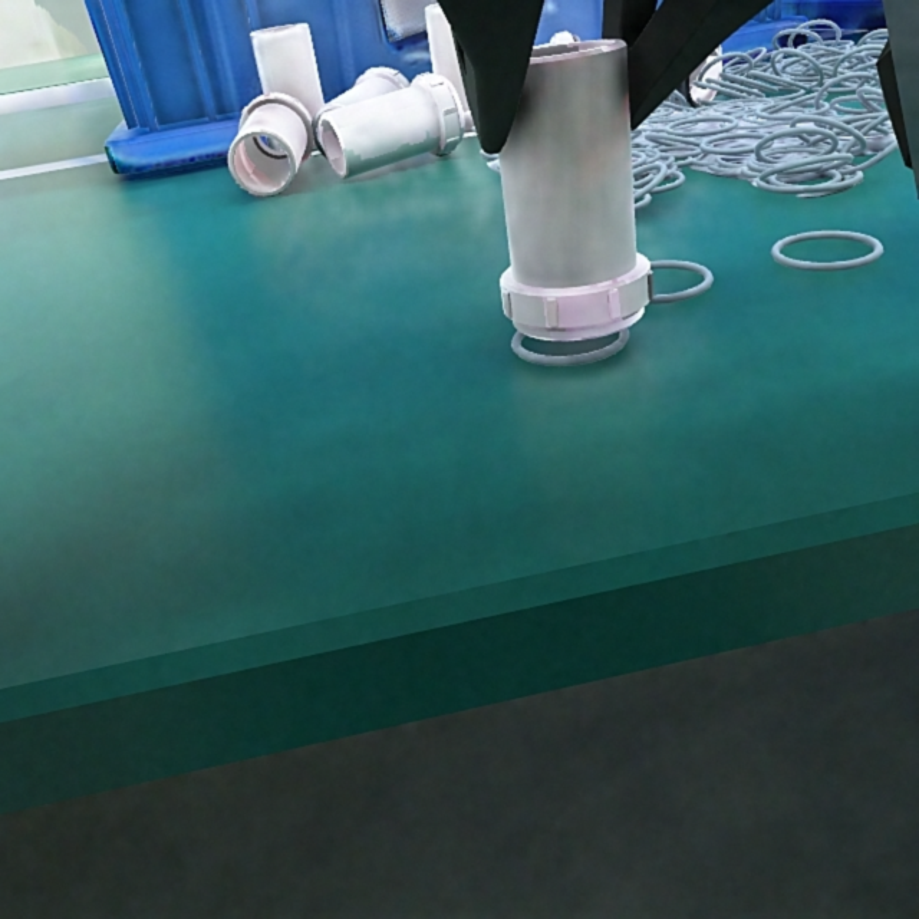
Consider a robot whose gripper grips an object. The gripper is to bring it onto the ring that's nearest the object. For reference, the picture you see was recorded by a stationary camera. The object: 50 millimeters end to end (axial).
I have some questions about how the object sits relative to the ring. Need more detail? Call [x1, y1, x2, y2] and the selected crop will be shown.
[429, 0, 919, 490]
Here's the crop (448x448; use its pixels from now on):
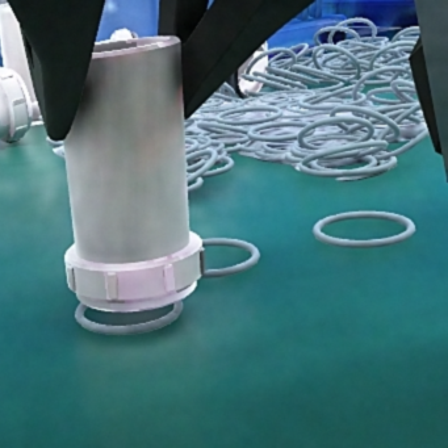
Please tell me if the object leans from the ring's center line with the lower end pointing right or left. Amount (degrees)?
0 degrees
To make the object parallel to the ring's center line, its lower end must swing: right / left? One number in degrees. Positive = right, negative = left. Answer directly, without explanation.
0
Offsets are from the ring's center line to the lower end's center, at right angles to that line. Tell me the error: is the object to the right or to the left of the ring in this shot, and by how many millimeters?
To the right, 2.0 millimeters
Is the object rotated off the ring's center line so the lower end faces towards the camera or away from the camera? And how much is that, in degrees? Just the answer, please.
towards, 2 degrees
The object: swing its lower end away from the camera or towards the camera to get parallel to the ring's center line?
away
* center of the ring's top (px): (128, 305)
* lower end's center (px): (136, 290)
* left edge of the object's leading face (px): (76, 296)
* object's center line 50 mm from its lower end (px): (116, 47)
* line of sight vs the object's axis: 70 degrees
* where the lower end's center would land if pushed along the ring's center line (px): (137, 304)
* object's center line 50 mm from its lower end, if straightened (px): (118, 48)
